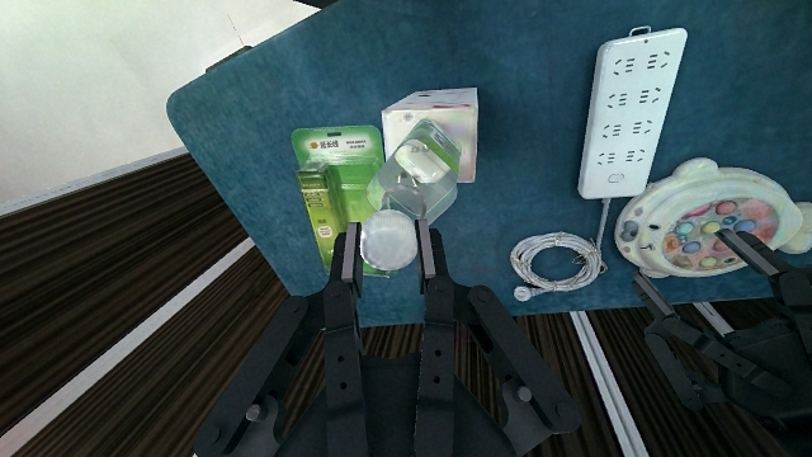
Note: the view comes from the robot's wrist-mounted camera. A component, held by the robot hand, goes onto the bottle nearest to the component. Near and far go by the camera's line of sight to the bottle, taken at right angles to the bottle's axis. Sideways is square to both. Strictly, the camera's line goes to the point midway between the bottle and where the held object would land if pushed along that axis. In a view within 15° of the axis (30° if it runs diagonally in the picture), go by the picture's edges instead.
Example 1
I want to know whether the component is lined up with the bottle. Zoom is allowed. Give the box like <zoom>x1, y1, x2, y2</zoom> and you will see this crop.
<zoom>320, 170, 450, 300</zoom>
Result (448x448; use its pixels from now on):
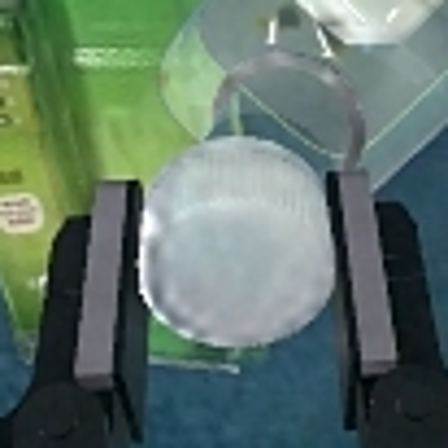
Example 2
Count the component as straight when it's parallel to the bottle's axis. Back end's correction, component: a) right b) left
b
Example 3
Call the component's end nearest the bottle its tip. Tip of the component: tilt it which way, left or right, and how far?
16° to the right
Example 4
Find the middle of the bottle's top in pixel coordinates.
(287, 127)
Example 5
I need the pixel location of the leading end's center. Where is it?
(236, 213)
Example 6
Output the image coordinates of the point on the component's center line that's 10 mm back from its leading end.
(237, 250)
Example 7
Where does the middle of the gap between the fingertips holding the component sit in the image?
(237, 236)
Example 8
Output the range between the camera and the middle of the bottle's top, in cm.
19.1 cm
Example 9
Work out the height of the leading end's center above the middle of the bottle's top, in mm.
32.1
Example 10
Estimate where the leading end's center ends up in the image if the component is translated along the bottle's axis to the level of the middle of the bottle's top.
(276, 128)
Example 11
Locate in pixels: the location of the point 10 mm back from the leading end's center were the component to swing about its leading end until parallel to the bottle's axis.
(221, 245)
